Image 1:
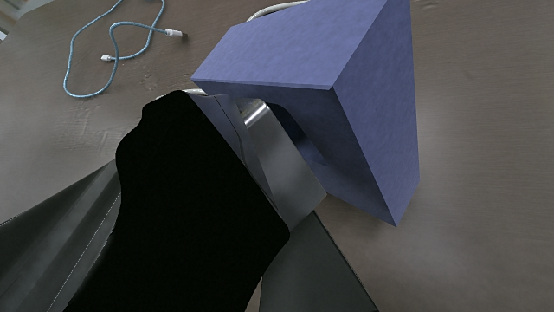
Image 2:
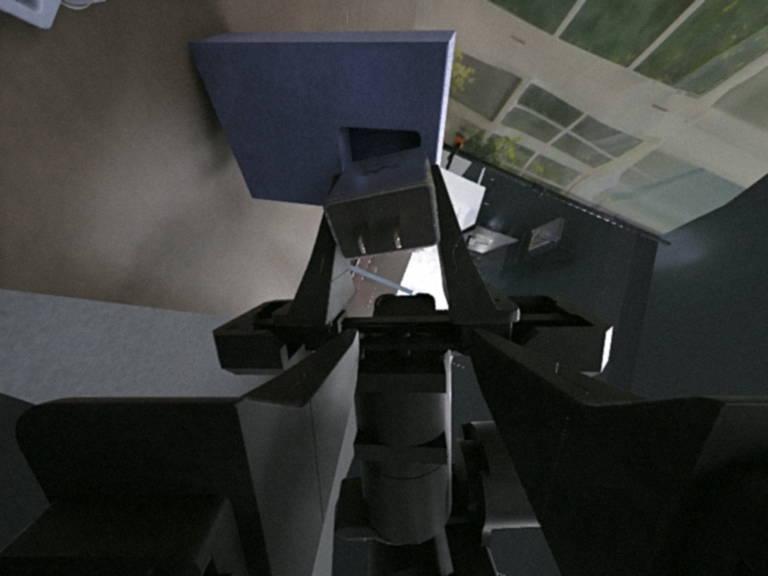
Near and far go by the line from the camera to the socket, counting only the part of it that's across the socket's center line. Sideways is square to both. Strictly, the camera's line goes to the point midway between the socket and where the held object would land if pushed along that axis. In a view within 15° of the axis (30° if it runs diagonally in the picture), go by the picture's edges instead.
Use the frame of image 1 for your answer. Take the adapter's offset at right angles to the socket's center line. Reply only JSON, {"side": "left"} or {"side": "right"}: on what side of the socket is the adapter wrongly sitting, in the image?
{"side": "right"}
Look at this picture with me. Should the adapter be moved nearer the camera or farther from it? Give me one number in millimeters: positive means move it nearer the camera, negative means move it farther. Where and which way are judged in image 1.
-11.6 mm
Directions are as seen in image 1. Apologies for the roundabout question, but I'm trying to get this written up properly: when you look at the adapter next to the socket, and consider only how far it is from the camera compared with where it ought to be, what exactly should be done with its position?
Move it farther from the camera
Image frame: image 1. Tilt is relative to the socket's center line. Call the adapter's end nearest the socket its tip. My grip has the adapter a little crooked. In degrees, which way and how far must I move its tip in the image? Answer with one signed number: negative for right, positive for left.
13.9°
